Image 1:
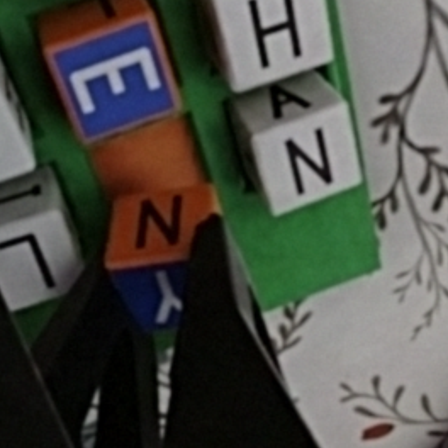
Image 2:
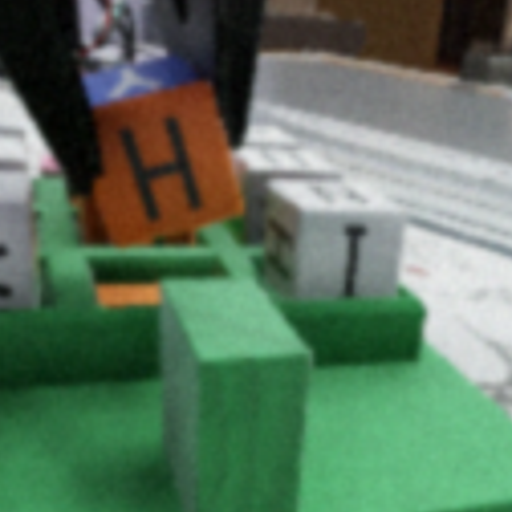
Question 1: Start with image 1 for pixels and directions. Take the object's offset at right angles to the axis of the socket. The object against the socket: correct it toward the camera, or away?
toward the camera

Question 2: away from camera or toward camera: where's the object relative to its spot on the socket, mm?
away from camera, 4.5 mm

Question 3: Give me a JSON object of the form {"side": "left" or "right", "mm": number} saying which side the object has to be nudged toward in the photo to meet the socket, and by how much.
{"side": "left", "mm": 0.7}

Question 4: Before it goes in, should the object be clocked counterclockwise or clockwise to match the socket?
counterclockwise

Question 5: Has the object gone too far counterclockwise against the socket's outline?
No

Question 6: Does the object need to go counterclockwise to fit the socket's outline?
Yes

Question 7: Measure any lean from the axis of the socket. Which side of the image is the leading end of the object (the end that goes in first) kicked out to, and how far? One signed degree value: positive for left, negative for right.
-18°

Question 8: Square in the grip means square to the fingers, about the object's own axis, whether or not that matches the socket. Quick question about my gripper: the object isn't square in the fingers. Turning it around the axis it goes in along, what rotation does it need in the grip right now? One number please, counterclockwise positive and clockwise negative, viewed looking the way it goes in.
8°

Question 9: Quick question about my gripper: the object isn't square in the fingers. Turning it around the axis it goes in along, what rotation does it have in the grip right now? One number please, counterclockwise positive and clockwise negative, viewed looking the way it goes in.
-8°

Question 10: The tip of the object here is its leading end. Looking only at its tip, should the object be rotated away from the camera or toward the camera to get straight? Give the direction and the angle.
Away from the camera, 5°

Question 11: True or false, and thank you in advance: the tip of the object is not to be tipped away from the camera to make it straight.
False

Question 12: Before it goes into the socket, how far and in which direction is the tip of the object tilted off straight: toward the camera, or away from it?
5° toward the camera
